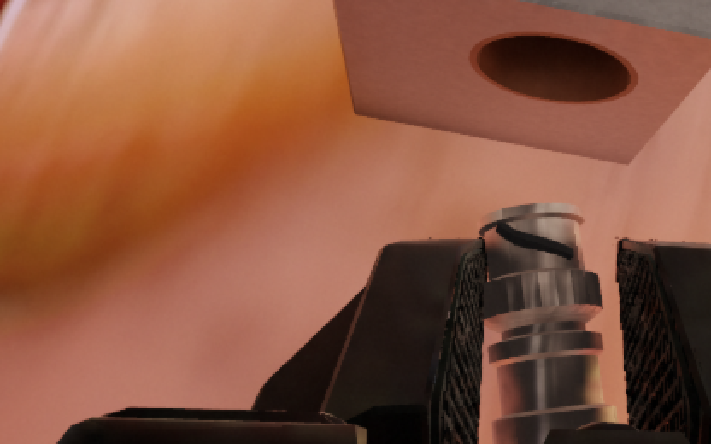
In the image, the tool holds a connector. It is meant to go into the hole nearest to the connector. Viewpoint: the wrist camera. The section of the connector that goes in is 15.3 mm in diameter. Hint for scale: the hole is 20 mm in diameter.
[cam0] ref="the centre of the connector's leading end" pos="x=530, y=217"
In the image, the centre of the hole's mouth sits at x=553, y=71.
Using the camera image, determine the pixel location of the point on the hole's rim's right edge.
x=629, y=83
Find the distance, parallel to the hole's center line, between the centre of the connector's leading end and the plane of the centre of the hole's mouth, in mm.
19.9 mm
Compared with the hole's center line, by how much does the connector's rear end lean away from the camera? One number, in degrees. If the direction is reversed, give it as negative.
-1
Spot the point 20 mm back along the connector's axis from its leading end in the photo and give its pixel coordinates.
x=549, y=382
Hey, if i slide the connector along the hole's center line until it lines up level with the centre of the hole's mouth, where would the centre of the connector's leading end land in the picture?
x=553, y=69
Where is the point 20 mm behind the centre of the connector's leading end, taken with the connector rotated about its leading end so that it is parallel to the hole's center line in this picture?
x=504, y=381
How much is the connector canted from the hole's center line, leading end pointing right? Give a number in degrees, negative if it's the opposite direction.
-15
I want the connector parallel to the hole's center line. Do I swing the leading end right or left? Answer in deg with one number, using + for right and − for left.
15
